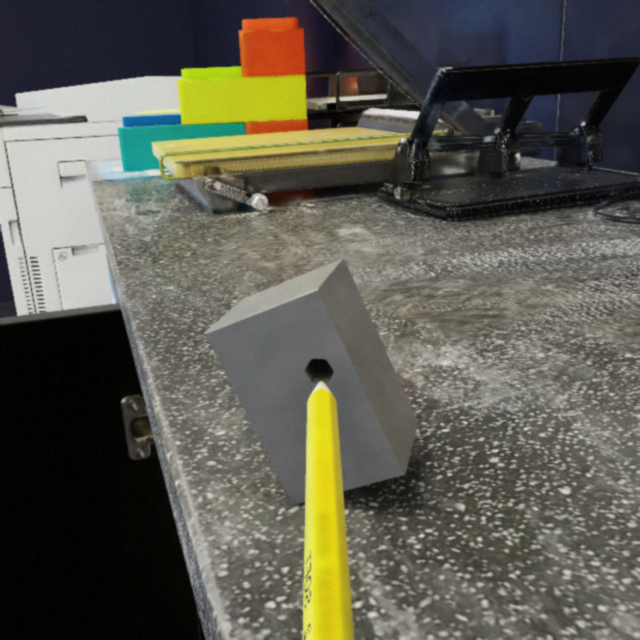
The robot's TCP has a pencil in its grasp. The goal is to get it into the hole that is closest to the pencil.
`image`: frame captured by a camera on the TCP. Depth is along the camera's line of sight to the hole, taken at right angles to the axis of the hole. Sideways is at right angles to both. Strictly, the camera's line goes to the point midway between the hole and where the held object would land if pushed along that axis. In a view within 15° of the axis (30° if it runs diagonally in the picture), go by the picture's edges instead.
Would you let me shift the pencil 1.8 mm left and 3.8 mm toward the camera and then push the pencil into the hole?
Not yet. That move goes the wrong way. Swing the pencil's rear end 12° left and 9° away from the camera, pivoting on its leading end. Shift the pencil 1.8 mm left and 3.8 mm away from the camera. Then push it straight in.

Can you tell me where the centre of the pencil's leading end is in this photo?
(321, 380)

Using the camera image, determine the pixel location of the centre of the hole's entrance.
(319, 371)

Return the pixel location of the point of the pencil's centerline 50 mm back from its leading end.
(323, 475)

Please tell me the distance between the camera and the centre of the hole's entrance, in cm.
20.4 cm

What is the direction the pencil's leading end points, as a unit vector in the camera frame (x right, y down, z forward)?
[-0.01, -0.31, 0.95]

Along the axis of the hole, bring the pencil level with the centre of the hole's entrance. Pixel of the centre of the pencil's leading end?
(330, 364)

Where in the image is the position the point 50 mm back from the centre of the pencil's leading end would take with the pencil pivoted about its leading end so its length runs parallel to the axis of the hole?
(263, 478)
